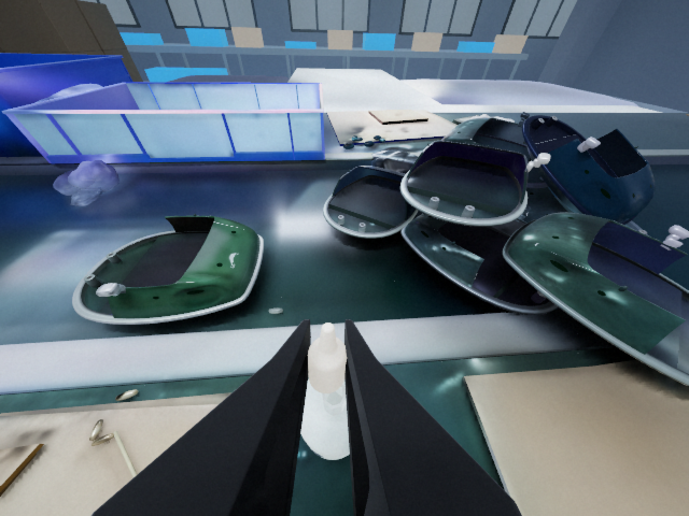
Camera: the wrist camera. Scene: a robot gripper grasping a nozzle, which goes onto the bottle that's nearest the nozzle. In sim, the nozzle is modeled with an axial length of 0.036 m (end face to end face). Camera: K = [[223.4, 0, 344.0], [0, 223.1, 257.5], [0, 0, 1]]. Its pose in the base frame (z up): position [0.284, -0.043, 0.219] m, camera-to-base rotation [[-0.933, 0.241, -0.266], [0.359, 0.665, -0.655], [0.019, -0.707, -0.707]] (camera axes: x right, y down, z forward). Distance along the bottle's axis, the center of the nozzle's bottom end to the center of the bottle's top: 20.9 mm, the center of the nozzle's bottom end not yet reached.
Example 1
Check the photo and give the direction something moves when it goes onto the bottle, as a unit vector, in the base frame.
[0.00, 0.00, -1.00]
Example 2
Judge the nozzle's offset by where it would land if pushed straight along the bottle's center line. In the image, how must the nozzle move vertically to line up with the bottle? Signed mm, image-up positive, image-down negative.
-3.2 mm
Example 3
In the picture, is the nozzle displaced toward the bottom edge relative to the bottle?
No
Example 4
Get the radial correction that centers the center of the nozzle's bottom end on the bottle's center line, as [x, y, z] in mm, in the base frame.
[-1.7, 4.1, 0.0]
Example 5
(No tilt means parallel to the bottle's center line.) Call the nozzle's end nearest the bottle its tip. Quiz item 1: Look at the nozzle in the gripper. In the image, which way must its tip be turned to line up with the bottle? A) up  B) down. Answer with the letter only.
A
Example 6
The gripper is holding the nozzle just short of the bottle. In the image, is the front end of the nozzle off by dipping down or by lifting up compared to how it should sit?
down
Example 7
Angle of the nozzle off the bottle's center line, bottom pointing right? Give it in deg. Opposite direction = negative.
-1
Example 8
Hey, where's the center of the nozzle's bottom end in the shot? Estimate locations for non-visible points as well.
(327, 373)
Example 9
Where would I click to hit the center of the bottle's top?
(334, 394)
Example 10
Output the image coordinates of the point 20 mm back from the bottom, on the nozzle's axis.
(326, 349)
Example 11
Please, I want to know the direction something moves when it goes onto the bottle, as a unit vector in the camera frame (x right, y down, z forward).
[-0.02, 0.71, 0.71]
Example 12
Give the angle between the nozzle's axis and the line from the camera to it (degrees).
26
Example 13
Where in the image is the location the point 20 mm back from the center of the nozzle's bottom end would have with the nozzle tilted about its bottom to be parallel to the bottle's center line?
(325, 356)
